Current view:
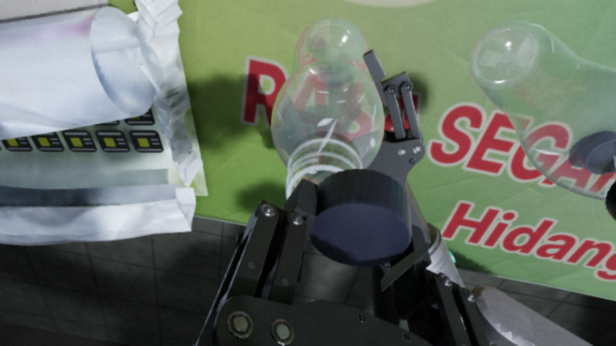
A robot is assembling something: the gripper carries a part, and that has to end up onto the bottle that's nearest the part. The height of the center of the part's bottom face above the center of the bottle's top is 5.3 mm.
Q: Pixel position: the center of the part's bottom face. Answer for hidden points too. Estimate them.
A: x=359, y=204
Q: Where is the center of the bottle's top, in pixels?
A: x=322, y=198
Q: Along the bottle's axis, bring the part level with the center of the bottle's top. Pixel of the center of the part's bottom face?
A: x=359, y=196
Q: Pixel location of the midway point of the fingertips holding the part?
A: x=353, y=220
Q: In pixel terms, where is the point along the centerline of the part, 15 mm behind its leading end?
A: x=358, y=232
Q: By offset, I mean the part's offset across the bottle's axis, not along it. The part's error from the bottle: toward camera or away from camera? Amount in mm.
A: Toward camera, 1 mm.
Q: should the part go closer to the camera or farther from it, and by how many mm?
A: farther from the camera, 1 mm
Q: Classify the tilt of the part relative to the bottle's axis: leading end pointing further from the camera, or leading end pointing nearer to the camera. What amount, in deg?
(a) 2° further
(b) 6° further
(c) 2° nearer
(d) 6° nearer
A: d
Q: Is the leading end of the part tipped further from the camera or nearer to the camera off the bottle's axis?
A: Nearer
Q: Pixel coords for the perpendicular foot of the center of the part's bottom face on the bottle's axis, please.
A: x=322, y=205
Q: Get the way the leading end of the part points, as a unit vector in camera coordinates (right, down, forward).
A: [0.15, -0.66, 0.74]
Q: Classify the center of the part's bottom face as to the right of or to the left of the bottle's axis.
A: Right
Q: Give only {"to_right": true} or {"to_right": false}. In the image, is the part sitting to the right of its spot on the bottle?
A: {"to_right": true}
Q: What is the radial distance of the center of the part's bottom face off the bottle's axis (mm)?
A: 16 mm
